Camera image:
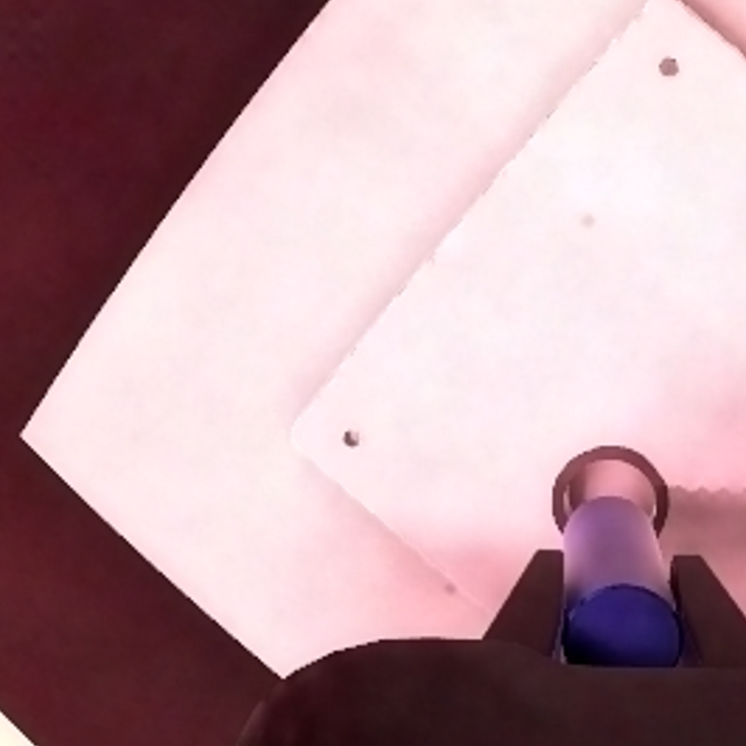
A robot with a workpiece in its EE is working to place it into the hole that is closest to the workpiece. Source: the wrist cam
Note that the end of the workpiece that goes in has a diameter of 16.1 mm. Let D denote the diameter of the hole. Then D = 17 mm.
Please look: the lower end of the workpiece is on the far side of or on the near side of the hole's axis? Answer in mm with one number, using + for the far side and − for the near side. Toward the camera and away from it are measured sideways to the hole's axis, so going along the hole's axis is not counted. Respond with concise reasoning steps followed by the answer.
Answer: Leading end at [608, 539], hole at [610, 504]
Gap along the axis ≈ 12.1 mm
Pushed straight in, it lands at [612, 517]
Its miss has a component of 12.8 px to the far side
Scale that way ≈ 5.1 px/mm
Offset = 12.8 / 5.1 = 2.5 mm
Answer: 2.5
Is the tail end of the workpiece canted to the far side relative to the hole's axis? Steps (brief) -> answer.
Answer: If it were straight, the workpiece would be seen about 20° from end-on
It's seen about 16° from end-on
Its tail end leans 20 - 16 = 4° to the near side, so its leading end points to the far side
Answer: no
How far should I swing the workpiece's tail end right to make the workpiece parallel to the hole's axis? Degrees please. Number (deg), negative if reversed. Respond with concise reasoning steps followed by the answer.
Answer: Leading end at [608, 539]
30 mm back along its center line: [615, 594]
If it were straight, that would be at [596, 606]
The difference has a component of 16.5 px right
At about 6.74 px/mm, that's 16.5 / 6.74 = 2.4 mm
Its tail end leans asin(2.4 / 30) = 5° that way, so its leading end points left
Answer: -5
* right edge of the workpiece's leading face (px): [653, 546]
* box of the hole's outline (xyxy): [564, 459, 656, 547]
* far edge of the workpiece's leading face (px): [601, 582]
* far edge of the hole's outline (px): [602, 546]
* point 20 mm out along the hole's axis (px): [602, 540]
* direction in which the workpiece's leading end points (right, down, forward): [-0.02, -0.09, 1.00]
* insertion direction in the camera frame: [0.07, -0.16, 0.98]
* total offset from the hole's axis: 2.7 mm
